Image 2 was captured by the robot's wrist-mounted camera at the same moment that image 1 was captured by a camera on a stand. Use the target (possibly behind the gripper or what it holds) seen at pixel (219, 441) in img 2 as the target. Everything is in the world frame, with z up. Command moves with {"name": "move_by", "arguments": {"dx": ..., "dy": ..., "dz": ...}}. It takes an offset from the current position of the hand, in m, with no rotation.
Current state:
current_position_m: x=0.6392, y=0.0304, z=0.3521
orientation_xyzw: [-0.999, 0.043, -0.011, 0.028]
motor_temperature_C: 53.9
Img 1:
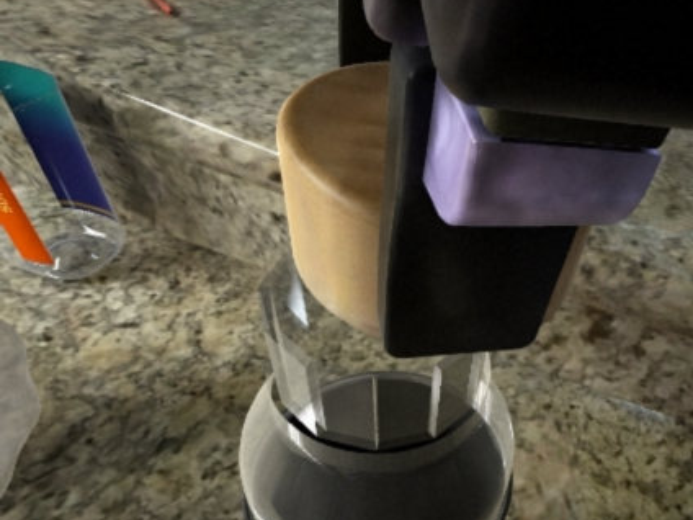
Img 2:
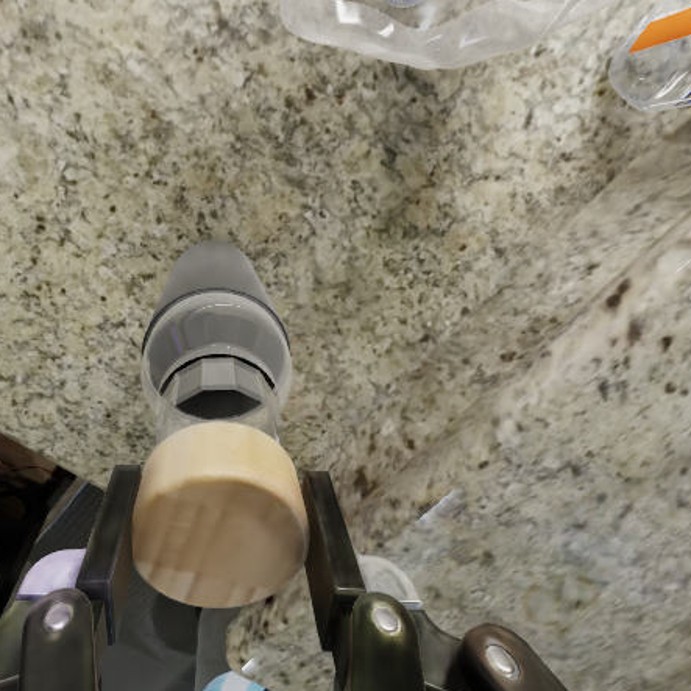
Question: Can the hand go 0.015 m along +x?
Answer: {"name": "move_by", "arguments": {"dx": 0.0150, "dy": 0.0000, "dz": 0.0000}}
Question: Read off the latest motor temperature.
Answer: 53.9 C
